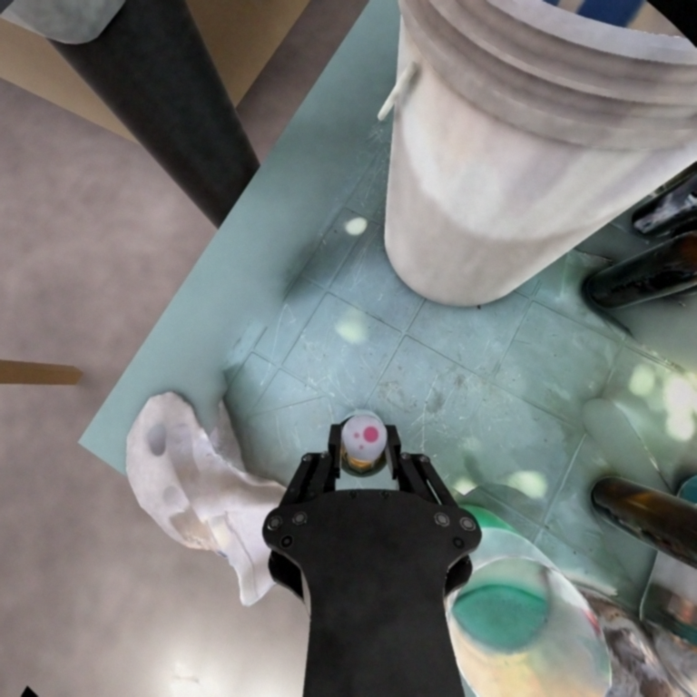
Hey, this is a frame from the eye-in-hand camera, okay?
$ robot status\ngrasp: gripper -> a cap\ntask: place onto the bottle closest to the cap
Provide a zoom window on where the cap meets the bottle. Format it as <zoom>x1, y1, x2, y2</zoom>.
<zoom>300, 380, 420, 500</zoom>
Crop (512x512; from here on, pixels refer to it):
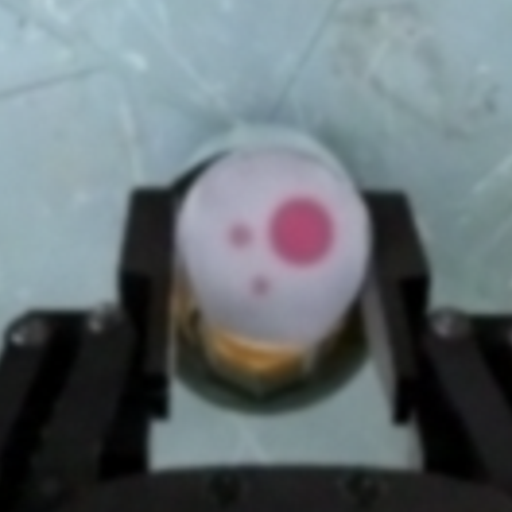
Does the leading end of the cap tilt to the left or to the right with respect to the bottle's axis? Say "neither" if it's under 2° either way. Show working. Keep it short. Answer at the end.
Leading end at (267, 238)
10 mm back along its center line: (271, 242)
If it were straight, that would be at (267, 250)
The difference has a component of 4.6 px to the right
At about 6.58 px/mm, that's 4.6 / 6.58 = 0.7 mm
Its tail end leans asin(0.7 / 10) = 4° that way, so its leading end points to the left
Answer: Left
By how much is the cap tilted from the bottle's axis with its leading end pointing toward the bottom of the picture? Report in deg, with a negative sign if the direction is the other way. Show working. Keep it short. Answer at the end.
Leading end at (267, 238)
10 mm back along its center line: (271, 242)
If it were straight, that would be at (267, 250)
The difference has a component of 7.6 px toward the top of the picture
At about 6.84 px/mm, that's 7.6 / 6.84 = 1.1 mm
Its tail end leans asin(1.1 / 10) = 6° that way, so its leading end points toward the bottom of the picture
Answer: +6
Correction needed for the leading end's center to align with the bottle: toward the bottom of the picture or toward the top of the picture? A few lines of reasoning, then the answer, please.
Leading end at (267, 238), bottle at (261, 328)
Gap along the axis ≈ 3.8 mm
Pushed straight on, it lands at (267, 234)
Its miss has a component of 94.0 px toward the top of the picture
Scale that way ≈ 6.4 px/mm
Offset = 94.0 / 6.4 = 14.7 mm
Answer: Down
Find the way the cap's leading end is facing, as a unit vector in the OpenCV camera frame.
[-0.01, 0.27, 0.96]
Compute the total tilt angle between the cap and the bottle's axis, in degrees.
8
